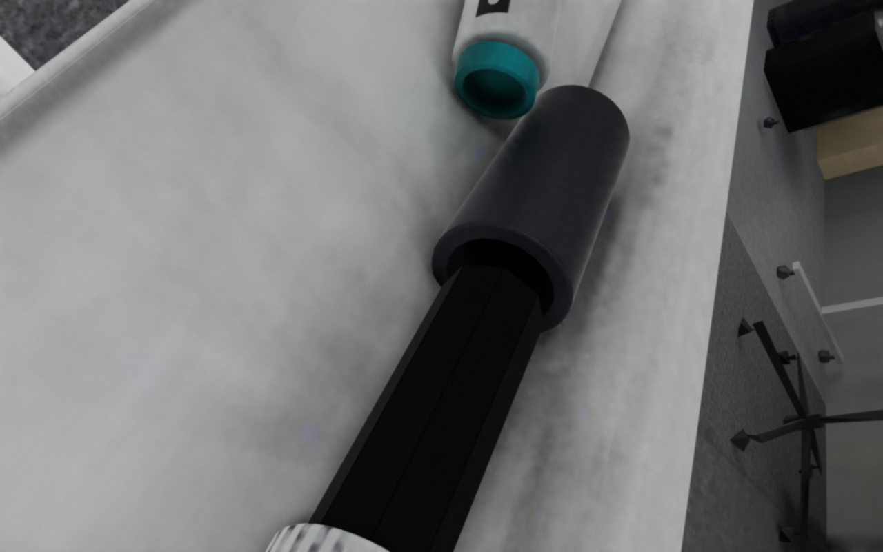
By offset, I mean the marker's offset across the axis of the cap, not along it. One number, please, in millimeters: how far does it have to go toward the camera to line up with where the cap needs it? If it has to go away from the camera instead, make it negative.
-1.6 mm
